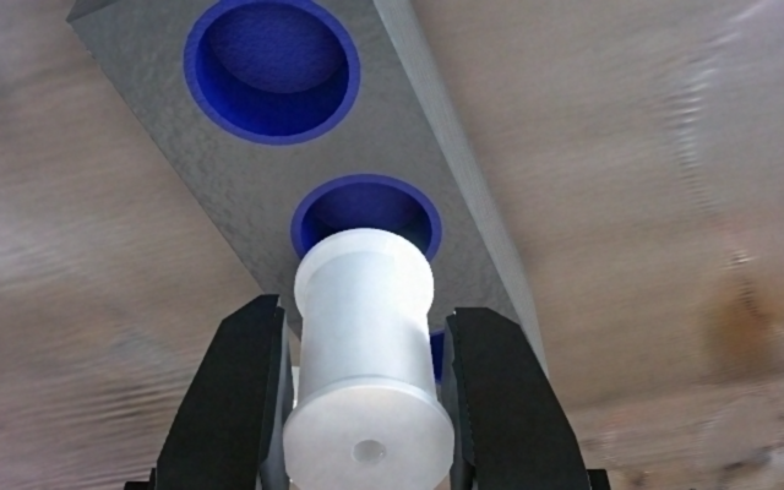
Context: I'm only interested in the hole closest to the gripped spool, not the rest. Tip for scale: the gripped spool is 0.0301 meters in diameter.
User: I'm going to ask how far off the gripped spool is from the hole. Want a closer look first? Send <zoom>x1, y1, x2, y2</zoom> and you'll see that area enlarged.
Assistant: <zoom>50, 10, 530, 490</zoom>
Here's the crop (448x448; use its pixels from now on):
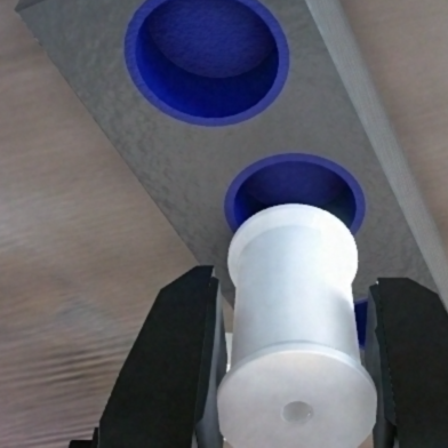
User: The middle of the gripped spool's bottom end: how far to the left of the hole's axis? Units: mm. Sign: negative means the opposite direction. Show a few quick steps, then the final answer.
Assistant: Leading end at (292, 258), hole at (294, 209)
Gap along the axis ≈ 17.9 mm
Pushed straight in, it lands at (293, 208)
Its miss has a component of 1.9 px left
Scale that way ≈ 3.99 px/mm
Offset = 1.9 / 3.99 = 0.5 mm
Answer: 0.5
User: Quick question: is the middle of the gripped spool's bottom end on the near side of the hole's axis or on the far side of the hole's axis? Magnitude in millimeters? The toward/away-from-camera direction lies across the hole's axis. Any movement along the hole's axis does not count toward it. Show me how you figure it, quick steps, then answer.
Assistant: Leading end at (292, 258), hole at (294, 209)
Gap along the axis ≈ 17.9 mm
Pushed straight in, it lands at (293, 208)
Its miss has a component of 1.6 px to the near side
Scale that way ≈ 3.02 px/mm
Offset = 1.6 / 3.02 = 0.5 mm
Answer: Near side, 0.5 mm
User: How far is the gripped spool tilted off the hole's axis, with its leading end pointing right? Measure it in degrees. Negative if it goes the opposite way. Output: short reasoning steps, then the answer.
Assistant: Leading end at (292, 258)
30 mm back along its center line: (295, 343)
If it were straight, that would be at (292, 360)
The difference has a component of 2.5 px right
At about 4.91 px/mm, that's 2.5 / 4.91 = 0.5 mm
Its back end leans asin(0.5 / 30) = 1° that way, so its leading end points left
Answer: -1
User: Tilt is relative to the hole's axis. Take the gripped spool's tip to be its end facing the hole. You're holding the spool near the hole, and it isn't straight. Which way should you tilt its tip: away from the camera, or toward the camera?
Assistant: toward
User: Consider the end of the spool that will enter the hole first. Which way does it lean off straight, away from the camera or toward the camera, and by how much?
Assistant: Away from the camera, 9°
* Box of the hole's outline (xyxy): [233, 161, 355, 253]
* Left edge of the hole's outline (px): (233, 209)
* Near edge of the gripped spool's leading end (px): (292, 203)
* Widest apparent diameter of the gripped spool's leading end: 129 px
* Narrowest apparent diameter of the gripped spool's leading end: 105 px
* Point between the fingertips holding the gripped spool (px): (296, 310)
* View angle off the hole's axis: 41 degrees
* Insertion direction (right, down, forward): [-0.02, -0.66, 0.75]
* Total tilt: 9 degrees
